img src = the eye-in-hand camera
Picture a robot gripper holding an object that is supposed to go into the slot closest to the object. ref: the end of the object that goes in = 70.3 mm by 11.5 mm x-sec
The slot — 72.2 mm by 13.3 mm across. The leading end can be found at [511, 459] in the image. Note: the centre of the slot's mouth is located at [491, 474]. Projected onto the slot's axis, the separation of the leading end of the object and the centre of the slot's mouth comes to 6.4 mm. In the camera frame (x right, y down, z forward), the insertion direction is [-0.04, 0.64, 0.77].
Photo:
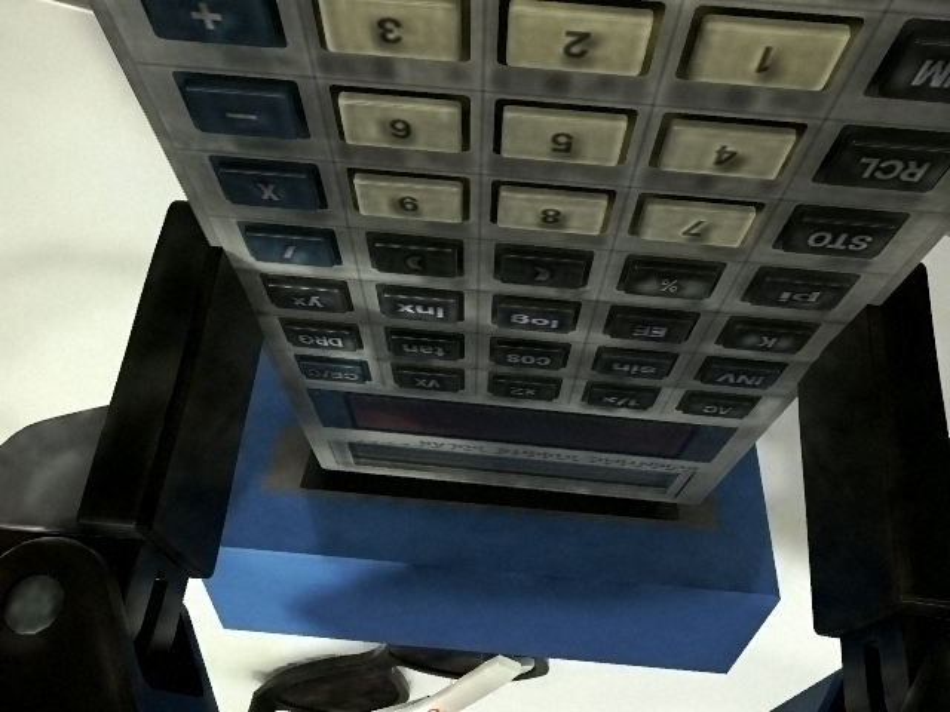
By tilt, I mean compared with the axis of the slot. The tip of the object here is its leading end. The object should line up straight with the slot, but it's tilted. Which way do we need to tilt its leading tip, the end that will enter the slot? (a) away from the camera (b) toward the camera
b
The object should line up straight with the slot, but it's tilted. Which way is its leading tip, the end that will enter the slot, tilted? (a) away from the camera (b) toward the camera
a
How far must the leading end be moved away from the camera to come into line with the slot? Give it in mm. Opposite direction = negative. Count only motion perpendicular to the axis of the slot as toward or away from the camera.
0
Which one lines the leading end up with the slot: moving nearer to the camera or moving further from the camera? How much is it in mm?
0 mm
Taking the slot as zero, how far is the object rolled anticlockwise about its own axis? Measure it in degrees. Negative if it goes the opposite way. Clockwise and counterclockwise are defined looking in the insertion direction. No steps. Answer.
-1
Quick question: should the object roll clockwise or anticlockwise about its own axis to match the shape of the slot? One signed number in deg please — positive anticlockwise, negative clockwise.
1
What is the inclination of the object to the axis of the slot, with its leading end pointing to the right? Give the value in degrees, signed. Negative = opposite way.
0
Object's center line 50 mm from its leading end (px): [528, 345]
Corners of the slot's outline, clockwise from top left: [313, 431], [673, 462], [678, 521], [299, 488]
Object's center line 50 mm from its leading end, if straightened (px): [537, 268]
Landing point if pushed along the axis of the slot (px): [508, 477]
